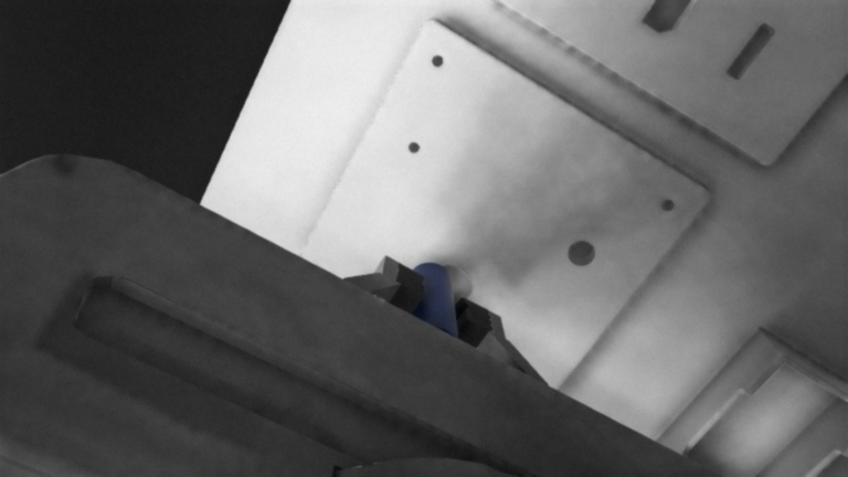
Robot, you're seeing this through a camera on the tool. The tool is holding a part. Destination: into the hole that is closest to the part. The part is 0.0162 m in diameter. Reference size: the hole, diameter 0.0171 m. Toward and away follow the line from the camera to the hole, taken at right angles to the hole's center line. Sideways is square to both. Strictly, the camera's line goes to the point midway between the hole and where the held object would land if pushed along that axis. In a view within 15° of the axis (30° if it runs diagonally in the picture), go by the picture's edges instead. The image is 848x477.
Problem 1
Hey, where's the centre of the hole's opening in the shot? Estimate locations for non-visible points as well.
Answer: (449, 287)
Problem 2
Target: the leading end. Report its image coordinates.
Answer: (429, 282)
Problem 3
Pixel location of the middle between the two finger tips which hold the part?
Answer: (431, 300)
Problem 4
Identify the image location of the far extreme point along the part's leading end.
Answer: (420, 300)
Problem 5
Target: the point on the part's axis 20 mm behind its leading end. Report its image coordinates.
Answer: (430, 306)
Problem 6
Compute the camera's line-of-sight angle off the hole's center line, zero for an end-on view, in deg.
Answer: 22
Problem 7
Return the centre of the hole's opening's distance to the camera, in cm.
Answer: 20.8 cm
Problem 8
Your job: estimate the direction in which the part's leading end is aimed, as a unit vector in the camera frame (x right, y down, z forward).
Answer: [0.00, -0.34, 0.94]
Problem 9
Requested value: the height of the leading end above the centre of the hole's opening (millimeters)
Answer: 2.1
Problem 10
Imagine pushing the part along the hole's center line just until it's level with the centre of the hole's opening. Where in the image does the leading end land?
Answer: (430, 280)
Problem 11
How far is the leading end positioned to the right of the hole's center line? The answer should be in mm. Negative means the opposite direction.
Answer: -7.4
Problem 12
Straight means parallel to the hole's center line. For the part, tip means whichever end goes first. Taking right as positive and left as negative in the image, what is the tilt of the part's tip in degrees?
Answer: -13°
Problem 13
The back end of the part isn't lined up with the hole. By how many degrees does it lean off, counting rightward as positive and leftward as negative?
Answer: +13°
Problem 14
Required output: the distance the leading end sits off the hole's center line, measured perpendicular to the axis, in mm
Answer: 7.4
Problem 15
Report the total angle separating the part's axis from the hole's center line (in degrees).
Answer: 13
